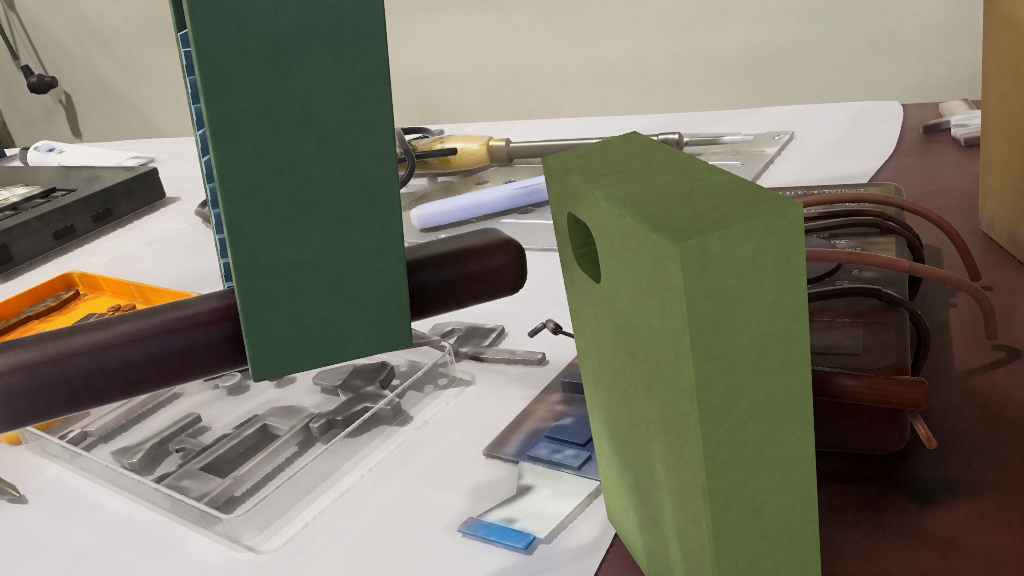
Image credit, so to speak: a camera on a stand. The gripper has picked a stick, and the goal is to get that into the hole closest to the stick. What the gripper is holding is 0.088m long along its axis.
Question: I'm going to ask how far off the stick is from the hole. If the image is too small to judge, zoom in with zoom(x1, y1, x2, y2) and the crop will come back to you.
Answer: zoom(360, 60, 670, 370)
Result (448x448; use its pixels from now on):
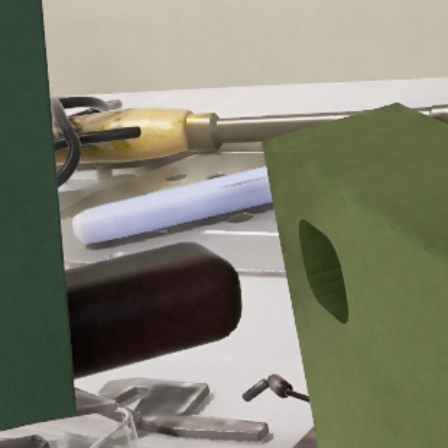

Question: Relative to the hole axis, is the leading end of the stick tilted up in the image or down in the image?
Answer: Down

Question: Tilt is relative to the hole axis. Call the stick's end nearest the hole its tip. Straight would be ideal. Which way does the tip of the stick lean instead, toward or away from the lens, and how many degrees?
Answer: Away from the lens, 9°

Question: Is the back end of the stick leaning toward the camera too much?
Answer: Yes

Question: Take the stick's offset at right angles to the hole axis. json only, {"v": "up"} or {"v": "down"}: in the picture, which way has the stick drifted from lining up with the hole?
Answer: {"v": "up"}

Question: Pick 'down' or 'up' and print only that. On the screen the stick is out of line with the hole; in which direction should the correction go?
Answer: down

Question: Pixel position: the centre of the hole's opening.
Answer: (322, 270)

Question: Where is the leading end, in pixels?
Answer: (227, 283)

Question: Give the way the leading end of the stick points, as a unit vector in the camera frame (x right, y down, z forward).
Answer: [0.90, -0.24, 0.36]

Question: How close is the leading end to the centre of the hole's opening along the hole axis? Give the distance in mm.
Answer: 11.7 mm

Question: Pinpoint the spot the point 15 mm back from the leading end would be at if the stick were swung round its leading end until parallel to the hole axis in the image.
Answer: (109, 320)

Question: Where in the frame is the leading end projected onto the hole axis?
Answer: (233, 298)

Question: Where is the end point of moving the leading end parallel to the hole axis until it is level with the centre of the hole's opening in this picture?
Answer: (316, 256)
